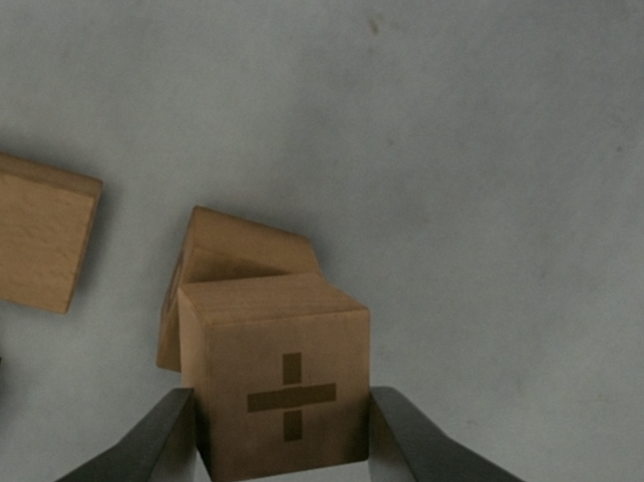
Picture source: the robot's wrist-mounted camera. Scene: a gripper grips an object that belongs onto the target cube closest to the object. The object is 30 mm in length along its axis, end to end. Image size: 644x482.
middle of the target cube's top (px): (240, 326)
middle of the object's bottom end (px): (249, 345)
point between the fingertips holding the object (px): (277, 401)
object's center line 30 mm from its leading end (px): (292, 397)
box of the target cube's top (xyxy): [153, 245, 328, 400]
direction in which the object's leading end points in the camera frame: [-0.29, -0.19, 0.94]
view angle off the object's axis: 23°
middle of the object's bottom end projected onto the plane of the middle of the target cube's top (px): (248, 333)
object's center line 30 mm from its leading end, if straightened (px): (260, 425)
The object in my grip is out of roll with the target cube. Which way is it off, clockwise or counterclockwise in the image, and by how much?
Counterclockwise, by 18°.
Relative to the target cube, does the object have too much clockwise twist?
No.
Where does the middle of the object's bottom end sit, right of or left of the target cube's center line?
right
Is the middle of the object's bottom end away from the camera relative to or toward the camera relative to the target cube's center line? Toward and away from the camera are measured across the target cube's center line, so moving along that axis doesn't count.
away
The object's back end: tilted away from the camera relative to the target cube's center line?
no
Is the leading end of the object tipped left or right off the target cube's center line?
left
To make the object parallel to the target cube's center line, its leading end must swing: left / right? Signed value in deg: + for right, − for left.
+12
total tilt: 15°
